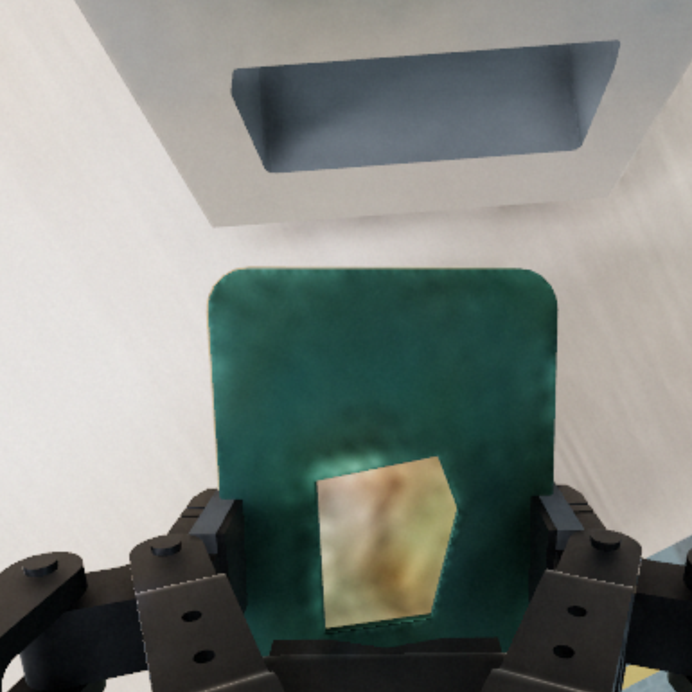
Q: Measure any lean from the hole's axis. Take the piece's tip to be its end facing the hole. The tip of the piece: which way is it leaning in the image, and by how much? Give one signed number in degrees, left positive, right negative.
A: -4°
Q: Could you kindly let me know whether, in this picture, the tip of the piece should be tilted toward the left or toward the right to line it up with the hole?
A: The tip should be tilted toward the left.
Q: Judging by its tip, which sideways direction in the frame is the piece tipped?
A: Right
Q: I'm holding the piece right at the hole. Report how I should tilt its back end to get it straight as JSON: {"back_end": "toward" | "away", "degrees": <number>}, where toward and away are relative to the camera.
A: {"back_end": "toward", "degrees": 16}
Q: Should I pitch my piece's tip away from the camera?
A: Yes.
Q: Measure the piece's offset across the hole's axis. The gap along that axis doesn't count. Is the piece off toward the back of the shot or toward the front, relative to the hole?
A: Toward the back
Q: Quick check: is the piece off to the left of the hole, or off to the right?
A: It's off to the left.
